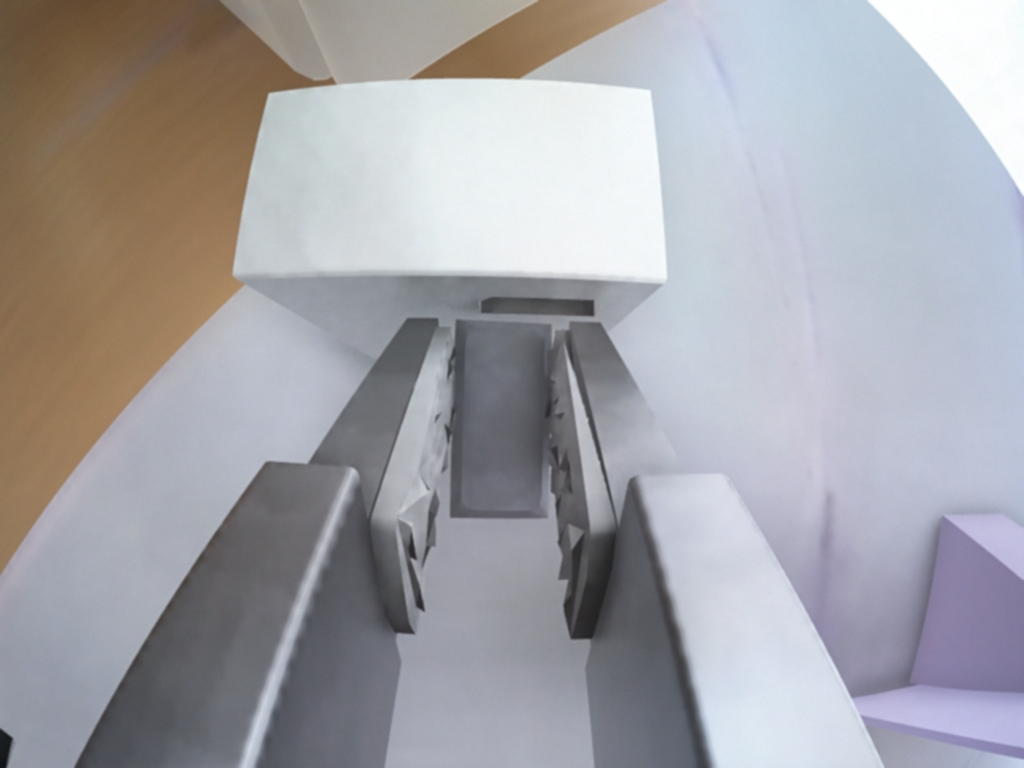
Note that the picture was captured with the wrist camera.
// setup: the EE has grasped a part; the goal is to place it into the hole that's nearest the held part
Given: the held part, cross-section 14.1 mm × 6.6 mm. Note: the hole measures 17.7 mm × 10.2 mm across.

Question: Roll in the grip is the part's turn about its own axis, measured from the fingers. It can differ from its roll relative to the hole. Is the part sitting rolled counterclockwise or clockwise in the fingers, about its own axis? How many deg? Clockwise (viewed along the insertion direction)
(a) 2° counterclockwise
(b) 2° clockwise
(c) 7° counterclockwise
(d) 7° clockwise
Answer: d

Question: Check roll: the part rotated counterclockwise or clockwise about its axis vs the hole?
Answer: Clockwise

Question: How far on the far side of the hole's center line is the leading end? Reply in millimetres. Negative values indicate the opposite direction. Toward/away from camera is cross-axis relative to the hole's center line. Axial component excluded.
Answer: 2.2

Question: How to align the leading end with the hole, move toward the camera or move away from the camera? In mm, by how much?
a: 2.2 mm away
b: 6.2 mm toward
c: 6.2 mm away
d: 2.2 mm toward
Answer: d
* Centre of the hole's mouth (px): [540, 307]
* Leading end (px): [503, 323]
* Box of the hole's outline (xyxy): [479, 297, 603, 316]
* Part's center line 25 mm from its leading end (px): [499, 494]
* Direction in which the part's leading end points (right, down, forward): [0.02, -0.99, 0.10]
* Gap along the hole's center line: 2.1 mm
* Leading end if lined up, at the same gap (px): [540, 321]
